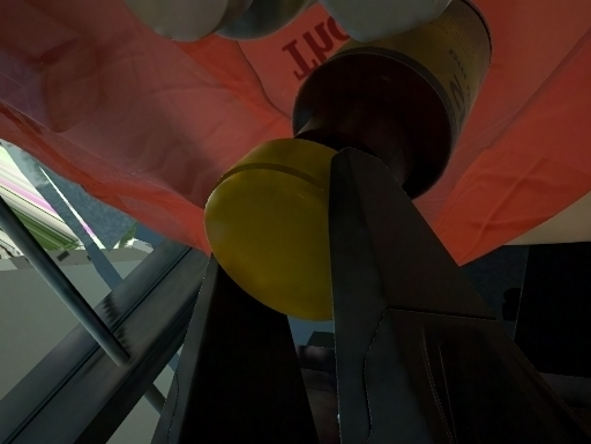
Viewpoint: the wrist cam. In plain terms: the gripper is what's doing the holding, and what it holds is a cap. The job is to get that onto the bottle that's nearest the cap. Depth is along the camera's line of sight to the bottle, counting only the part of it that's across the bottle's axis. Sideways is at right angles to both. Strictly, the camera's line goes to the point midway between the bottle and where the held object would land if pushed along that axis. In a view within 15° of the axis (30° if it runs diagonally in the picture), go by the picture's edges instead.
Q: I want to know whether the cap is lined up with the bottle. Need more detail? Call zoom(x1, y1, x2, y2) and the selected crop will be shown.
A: zoom(180, 20, 510, 350)
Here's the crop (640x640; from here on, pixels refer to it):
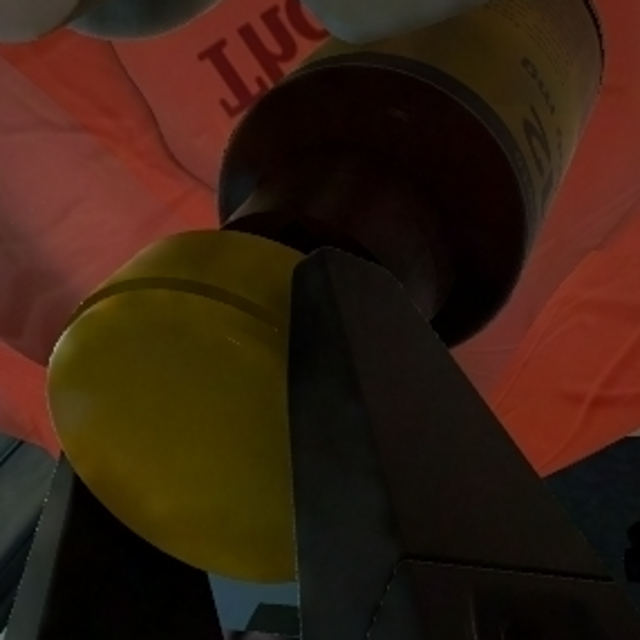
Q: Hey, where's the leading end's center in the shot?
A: (251, 380)
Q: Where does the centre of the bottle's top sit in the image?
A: (295, 317)
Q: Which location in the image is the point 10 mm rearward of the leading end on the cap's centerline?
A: (213, 433)
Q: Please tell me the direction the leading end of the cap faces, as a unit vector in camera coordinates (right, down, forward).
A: [0.44, -0.60, 0.67]
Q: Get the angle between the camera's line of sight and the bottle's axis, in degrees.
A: 41°
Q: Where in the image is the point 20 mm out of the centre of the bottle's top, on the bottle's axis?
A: (230, 406)
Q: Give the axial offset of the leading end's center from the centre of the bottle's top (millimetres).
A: 17.7 mm
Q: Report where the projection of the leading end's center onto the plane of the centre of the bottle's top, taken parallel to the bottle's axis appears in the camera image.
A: (308, 302)
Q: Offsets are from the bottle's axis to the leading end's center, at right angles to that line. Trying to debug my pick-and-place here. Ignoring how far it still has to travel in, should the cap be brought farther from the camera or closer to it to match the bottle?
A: Farther
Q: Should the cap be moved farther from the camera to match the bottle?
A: Yes
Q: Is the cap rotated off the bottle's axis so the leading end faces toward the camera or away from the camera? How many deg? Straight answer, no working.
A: toward, 1°
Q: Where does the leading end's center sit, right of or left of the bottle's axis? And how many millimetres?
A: right, 0.2 mm
